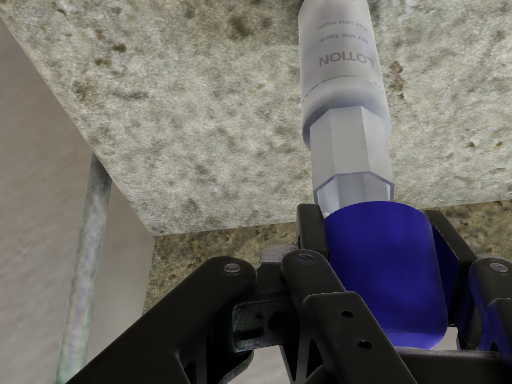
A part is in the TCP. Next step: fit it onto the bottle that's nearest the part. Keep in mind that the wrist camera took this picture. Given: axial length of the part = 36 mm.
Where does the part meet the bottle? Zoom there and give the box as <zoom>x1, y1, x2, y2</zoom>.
<zoom>202, 74, 512, 384</zoom>
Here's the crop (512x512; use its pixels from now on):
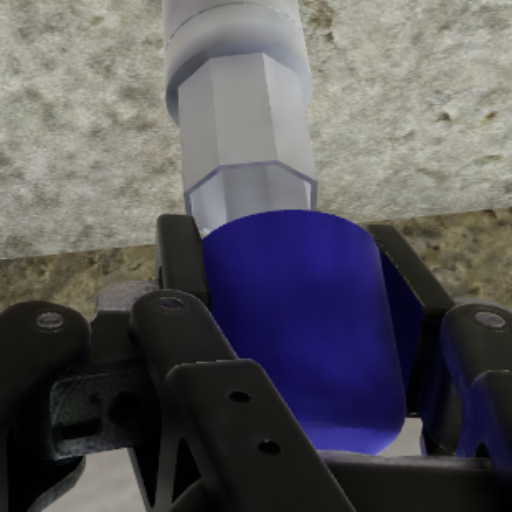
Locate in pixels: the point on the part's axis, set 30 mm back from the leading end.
(297, 412)
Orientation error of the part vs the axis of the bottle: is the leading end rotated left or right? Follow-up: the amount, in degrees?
right, 2 degrees
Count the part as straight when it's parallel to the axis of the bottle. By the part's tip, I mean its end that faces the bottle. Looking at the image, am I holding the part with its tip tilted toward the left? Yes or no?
No
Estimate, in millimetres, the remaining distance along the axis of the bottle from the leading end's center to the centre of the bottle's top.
21.3 mm
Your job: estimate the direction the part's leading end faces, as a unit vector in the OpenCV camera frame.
[0.06, -0.78, 0.62]
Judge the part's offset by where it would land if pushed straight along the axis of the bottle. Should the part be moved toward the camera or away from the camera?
away from the camera
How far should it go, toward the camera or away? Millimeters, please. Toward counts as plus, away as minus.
-7.2 mm
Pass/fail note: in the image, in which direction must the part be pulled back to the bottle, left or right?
Left
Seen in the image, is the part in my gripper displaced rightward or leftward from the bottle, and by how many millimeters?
Rightward, 4.8 mm
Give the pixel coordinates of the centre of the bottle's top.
(249, 204)
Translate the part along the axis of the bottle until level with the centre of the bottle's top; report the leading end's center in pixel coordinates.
(269, 181)
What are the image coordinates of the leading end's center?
(281, 266)
